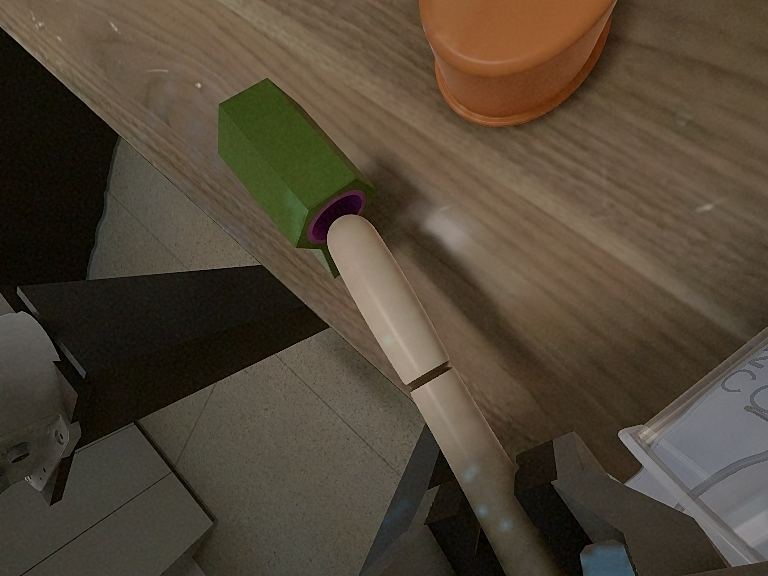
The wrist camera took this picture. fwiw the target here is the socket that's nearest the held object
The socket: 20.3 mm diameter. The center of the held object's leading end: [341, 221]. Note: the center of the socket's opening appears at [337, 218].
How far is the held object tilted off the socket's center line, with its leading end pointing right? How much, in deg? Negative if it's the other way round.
+9
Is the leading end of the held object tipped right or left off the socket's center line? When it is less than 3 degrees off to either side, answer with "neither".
right
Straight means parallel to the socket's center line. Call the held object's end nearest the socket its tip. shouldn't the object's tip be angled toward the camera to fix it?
yes
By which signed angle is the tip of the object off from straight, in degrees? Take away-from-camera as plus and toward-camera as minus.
+12°
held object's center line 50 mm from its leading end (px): [419, 357]
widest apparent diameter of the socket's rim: 61 px
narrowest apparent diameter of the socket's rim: 27 px
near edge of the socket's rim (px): [328, 207]
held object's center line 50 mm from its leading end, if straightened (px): [443, 340]
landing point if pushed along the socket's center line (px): [338, 217]
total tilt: 15 degrees
